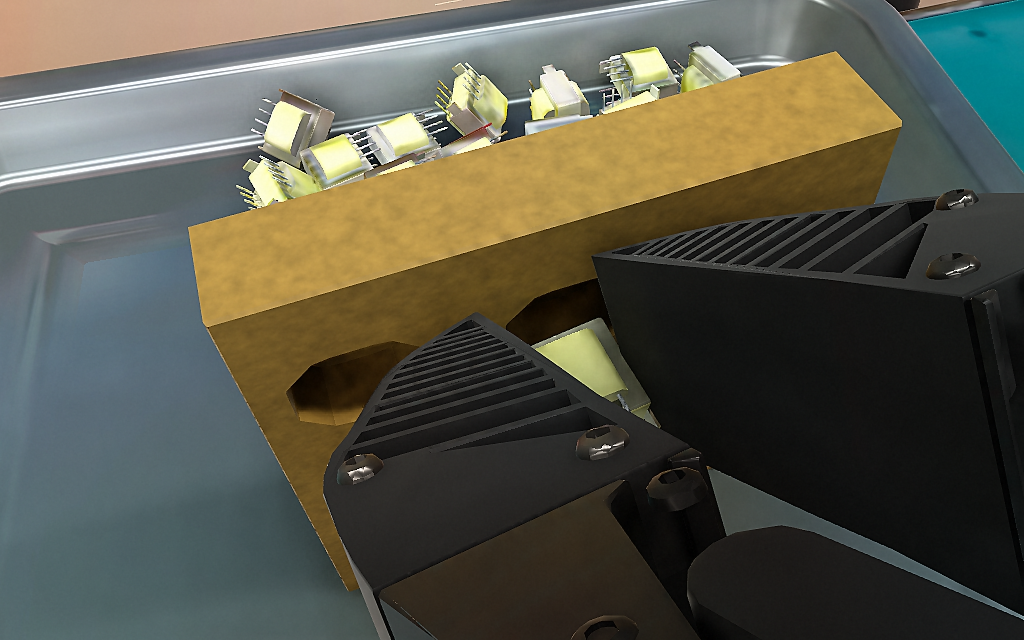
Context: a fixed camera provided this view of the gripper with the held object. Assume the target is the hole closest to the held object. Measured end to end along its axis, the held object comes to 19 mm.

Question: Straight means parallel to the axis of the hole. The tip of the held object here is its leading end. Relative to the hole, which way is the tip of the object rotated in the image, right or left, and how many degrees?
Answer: Left, 4 degrees
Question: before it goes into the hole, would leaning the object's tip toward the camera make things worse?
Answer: yes
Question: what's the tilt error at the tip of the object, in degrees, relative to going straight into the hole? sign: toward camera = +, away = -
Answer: +12°
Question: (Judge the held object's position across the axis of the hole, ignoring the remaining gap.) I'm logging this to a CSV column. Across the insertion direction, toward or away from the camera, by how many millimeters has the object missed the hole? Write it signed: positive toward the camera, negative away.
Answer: 4.3
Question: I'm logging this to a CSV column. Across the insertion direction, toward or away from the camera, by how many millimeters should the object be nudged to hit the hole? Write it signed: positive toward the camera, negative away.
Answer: -4.3
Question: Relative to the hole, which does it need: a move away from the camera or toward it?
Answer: away
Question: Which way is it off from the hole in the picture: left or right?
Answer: Left
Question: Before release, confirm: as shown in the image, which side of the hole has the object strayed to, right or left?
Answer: Left
